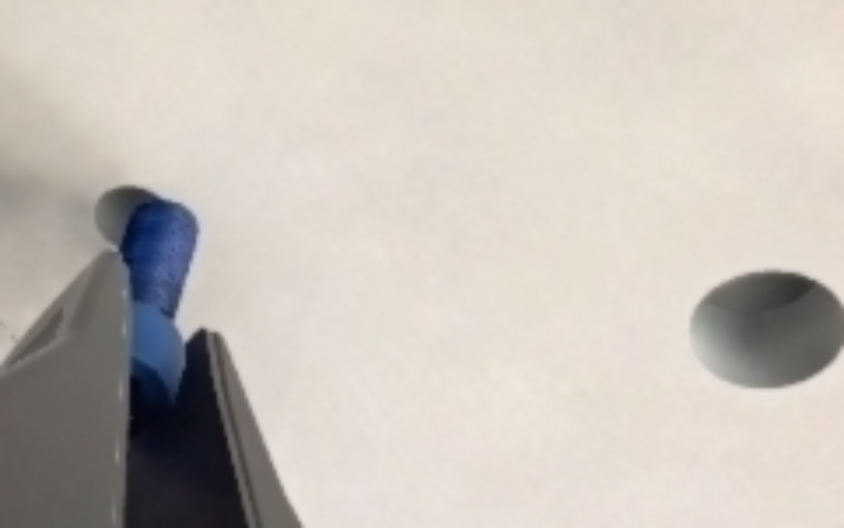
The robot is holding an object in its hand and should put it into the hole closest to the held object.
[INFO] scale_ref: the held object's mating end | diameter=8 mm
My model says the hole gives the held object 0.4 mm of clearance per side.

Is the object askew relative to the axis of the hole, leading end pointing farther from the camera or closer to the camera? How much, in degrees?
Closer, 1°
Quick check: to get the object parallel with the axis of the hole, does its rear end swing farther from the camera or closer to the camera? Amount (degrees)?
Closer, 1°
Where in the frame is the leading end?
(164, 227)
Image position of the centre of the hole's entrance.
(133, 219)
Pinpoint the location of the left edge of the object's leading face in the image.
(129, 215)
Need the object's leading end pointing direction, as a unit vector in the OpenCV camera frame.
[0.16, -0.59, 0.79]
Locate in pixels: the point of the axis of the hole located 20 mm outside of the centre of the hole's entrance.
(94, 332)
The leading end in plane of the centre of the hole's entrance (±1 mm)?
Yes
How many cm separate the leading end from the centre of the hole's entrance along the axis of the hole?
0.0 cm
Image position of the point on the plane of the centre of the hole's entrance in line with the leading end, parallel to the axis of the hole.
(164, 226)
